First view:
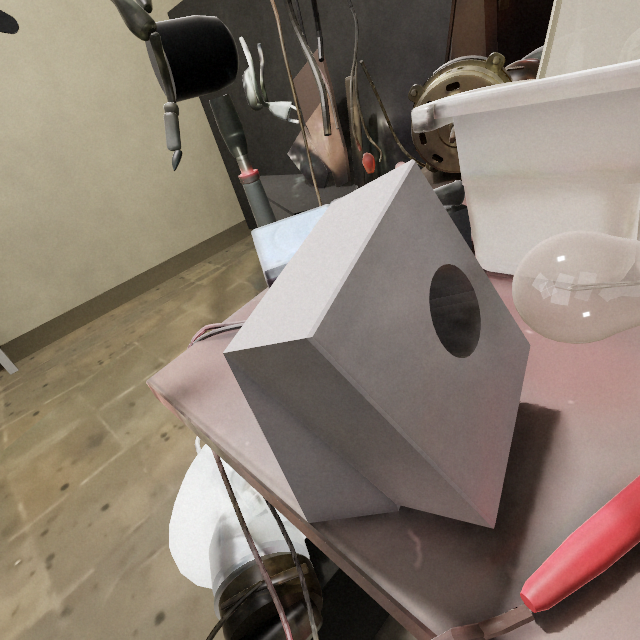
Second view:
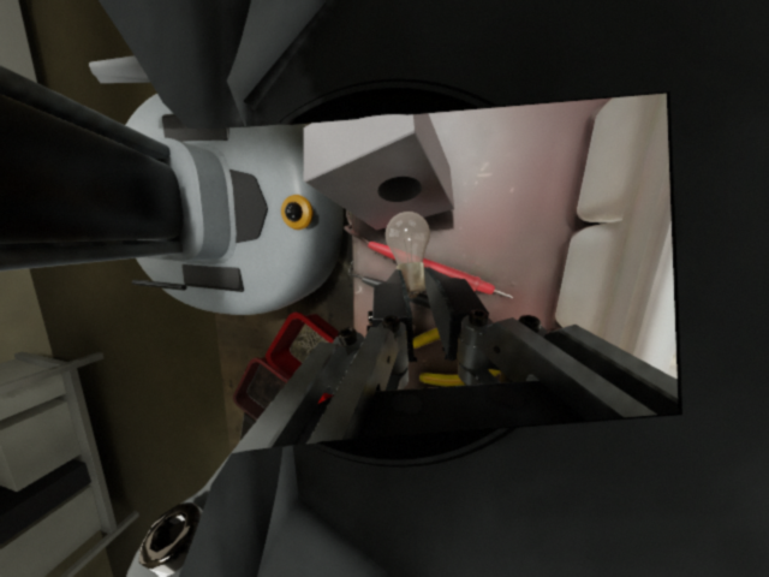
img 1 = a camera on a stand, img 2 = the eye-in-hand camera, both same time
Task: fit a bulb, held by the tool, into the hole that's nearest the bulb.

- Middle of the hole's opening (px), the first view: (456, 310)
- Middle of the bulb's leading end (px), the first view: (514, 292)
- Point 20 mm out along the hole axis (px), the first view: (534, 296)
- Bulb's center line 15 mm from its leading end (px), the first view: (586, 286)
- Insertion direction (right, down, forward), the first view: [-0.65, 0.15, 0.74]
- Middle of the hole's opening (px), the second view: (399, 190)
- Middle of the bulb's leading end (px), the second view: (405, 213)
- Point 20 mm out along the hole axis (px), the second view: (401, 222)
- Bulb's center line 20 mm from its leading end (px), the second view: (408, 247)
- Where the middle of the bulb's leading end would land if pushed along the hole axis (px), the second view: (403, 188)
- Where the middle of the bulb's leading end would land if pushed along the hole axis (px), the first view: (459, 303)
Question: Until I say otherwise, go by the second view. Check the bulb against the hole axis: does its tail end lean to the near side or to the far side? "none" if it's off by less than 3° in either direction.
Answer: Far side
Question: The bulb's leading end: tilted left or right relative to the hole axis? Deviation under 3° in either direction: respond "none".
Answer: none
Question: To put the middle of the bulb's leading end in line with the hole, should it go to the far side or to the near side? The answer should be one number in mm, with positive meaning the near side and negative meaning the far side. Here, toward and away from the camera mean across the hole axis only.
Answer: -1.1
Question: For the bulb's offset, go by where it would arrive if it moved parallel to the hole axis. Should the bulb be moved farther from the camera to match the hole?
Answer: Yes
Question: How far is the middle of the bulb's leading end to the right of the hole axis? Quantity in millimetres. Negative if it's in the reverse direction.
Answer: 2.4
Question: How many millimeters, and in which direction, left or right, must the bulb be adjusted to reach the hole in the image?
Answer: 2.4 mm, left
